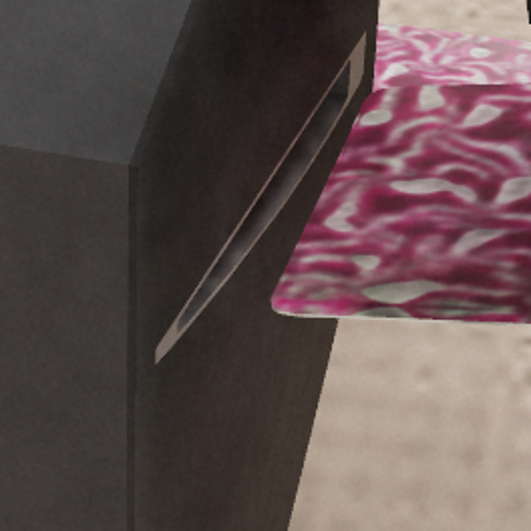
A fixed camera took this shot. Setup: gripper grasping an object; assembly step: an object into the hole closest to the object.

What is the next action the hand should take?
Swing the object's back end 7.9 degrees toward the bottom of the picture, pivoting on its leading end. Then guide it straight in.

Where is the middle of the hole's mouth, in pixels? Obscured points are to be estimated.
[270, 201]

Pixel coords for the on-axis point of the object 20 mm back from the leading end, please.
[499, 196]

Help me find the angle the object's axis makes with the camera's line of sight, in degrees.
78.0 degrees

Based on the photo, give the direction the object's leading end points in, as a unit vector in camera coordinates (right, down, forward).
[-0.92, -0.07, 0.38]

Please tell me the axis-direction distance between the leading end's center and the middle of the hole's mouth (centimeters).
0.6 cm

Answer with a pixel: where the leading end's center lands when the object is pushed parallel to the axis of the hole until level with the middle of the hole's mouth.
[271, 184]
